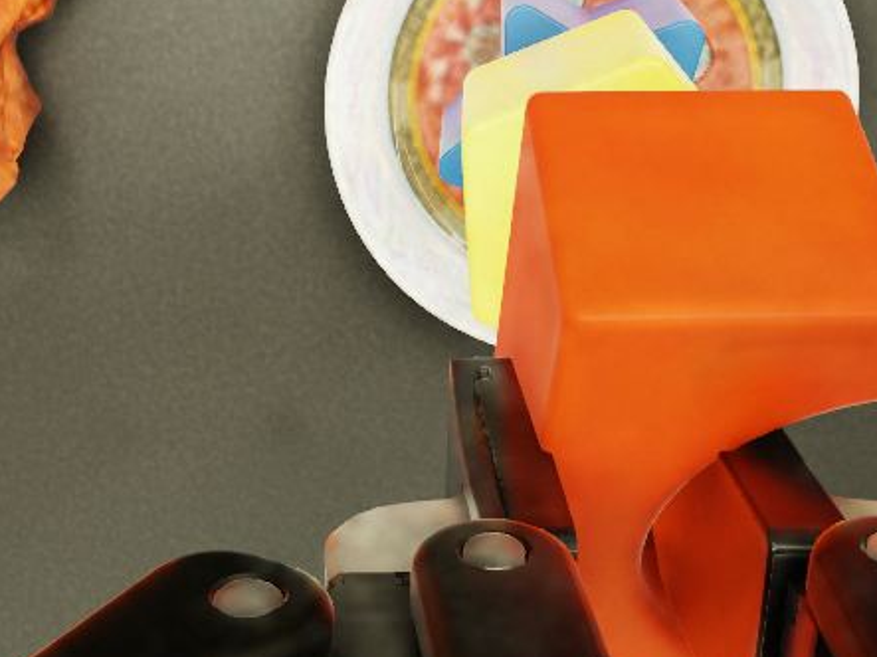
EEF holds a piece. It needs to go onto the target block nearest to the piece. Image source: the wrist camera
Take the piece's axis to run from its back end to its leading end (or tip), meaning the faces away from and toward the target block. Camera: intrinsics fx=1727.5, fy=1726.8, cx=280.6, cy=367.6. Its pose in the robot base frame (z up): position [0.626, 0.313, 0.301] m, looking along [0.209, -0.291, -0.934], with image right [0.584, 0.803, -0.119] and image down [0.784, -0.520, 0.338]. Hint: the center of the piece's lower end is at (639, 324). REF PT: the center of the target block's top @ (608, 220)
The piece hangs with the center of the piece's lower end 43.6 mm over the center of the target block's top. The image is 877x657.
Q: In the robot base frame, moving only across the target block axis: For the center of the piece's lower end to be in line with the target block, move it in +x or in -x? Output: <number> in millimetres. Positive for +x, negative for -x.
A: 0.2

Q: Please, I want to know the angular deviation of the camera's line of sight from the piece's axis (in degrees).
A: 46°

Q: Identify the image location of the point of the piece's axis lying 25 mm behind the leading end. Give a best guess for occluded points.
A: (680, 514)

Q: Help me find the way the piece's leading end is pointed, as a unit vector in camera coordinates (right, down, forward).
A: [-0.01, -0.72, 0.69]

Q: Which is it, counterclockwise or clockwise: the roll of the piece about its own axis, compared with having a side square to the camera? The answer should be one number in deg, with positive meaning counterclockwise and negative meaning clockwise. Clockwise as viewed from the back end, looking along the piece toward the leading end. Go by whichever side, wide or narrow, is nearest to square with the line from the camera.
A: -17

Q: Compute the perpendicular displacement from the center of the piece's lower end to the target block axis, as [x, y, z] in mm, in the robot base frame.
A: [0.2, -0.8, 0.0]

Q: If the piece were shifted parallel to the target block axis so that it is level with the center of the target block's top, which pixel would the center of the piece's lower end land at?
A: (613, 215)

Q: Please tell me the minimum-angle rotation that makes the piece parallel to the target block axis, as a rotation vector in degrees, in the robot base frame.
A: [-10, -25, 0]

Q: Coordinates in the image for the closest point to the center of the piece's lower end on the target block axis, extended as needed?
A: (633, 330)

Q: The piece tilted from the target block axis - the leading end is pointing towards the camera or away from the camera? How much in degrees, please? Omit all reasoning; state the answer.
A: Towards, 27°

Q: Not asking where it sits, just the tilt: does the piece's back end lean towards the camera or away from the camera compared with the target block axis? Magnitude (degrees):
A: Away, 27°

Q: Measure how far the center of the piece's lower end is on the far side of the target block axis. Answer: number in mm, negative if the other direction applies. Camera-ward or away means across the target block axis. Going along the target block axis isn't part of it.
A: -0.5
